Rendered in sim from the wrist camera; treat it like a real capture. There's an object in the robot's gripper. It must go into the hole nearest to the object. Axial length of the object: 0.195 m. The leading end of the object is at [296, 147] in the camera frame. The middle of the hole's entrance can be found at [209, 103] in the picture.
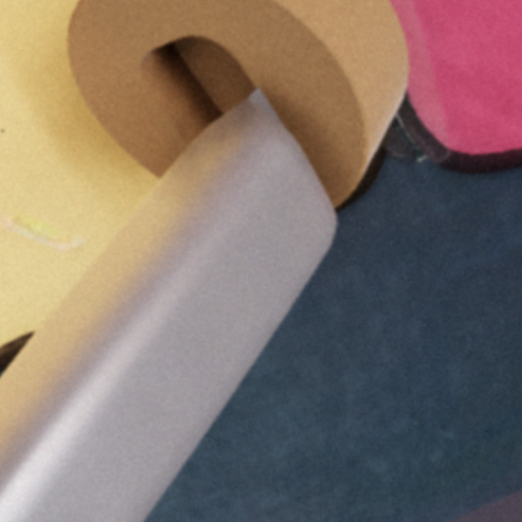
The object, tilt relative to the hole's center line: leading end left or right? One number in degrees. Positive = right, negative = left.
2
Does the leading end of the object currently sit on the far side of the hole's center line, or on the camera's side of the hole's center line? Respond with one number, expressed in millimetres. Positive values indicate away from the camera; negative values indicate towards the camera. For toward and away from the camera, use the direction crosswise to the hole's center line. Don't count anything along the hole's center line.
-8
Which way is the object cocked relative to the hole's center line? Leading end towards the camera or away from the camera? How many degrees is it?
towards, 3 degrees
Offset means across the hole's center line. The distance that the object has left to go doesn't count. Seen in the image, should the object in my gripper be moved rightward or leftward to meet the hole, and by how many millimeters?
Leftward, 23 mm
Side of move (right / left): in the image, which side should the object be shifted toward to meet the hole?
Left
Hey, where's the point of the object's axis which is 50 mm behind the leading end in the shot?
[197, 279]
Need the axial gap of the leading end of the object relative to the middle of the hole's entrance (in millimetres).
3 mm
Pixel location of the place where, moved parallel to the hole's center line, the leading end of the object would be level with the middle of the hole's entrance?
[301, 140]
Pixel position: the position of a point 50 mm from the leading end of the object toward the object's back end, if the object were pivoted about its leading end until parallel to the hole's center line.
[209, 279]
